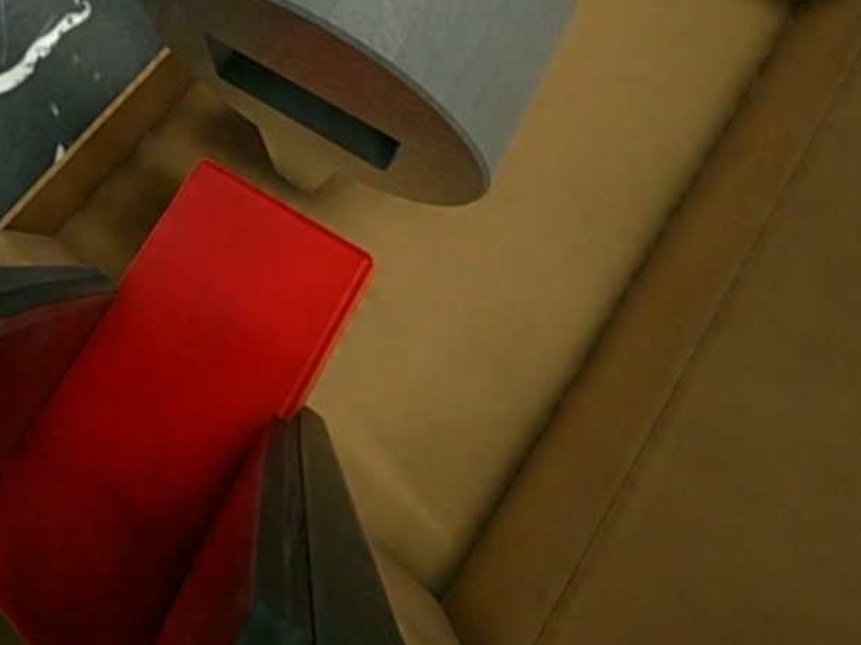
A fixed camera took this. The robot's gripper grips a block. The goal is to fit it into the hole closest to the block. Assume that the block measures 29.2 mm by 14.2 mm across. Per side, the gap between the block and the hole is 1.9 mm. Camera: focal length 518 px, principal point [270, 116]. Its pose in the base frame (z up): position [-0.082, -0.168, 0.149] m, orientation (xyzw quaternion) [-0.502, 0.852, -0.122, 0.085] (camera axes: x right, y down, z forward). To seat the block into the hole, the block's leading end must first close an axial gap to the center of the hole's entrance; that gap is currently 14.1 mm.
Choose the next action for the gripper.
Twist the block 12 degrees clockwise, as seen from its back end. Shift the block 0.007 m left and 0.002 m closer to the camera. Then slide it straight in.
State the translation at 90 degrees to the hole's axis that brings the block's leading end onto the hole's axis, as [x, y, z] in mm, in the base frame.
[6.0, 3.4, 3.1]
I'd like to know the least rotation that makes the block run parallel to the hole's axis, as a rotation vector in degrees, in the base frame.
[1, 1, 0]
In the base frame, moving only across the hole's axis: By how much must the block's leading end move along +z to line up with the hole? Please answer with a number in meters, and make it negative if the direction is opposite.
0.003
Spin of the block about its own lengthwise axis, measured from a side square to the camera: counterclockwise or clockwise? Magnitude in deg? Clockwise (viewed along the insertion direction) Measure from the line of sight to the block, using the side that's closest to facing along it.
15 degrees counterclockwise
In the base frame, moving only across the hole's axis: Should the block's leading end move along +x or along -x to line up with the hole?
+x
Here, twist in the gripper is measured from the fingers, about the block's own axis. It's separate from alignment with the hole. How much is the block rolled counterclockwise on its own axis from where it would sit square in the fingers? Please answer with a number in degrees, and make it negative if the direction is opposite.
12
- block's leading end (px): [291, 211]
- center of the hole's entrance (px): [299, 106]
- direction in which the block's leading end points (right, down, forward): [0.52, -0.82, 0.21]
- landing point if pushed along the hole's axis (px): [337, 134]
